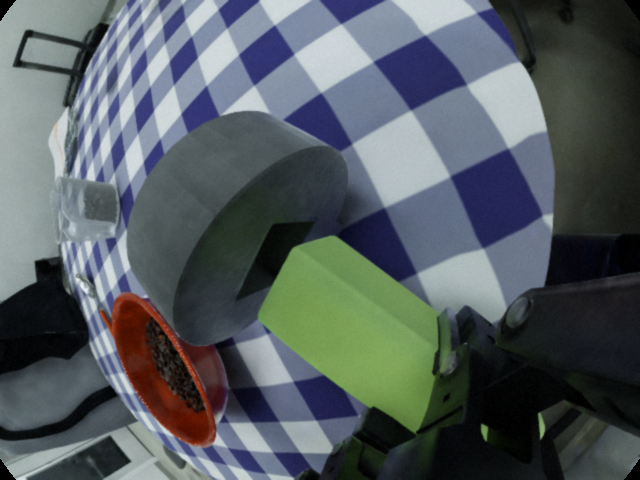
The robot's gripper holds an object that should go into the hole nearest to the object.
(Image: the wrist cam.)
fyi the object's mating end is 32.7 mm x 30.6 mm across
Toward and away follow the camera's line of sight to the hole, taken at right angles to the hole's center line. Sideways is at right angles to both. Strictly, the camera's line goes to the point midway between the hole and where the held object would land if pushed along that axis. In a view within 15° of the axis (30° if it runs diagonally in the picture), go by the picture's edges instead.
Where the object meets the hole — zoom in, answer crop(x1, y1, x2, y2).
crop(160, 100, 540, 480)
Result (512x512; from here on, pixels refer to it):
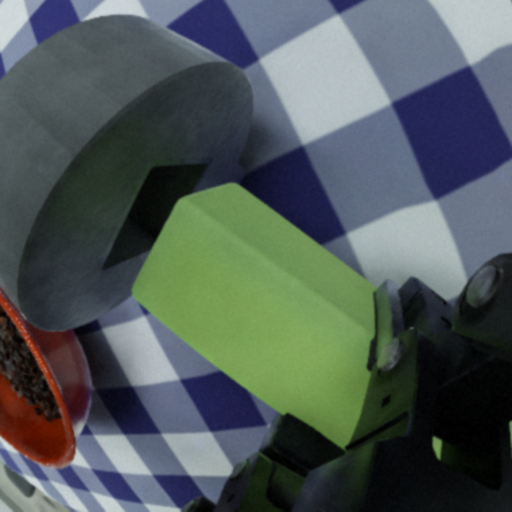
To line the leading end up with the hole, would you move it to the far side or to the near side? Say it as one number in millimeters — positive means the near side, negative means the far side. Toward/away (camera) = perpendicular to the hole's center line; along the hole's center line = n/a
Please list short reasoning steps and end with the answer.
Leading end at (180,231), hole at (157,213)
Gap along the axis ≈ 10.3 mm
Pushed straight in, it lands at (152,208)
Its miss has a component of 6.9 px to the near side
Scale that way ≈ 1.27 px/mm
Offset = 6.9 / 1.27 = 5.4 mm
So: -5.4
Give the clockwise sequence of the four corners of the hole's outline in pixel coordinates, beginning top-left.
(151,167), (209,161), (161,244), (99,272)
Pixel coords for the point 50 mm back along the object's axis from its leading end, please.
(331,345)
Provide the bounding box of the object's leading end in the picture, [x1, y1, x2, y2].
[125, 178, 228, 290]
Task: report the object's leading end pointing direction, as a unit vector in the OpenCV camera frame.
[-0.78, -0.57, 0.26]
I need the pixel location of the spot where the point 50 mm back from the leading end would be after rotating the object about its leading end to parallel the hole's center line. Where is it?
(330,347)
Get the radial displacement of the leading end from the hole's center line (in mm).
5.4 mm
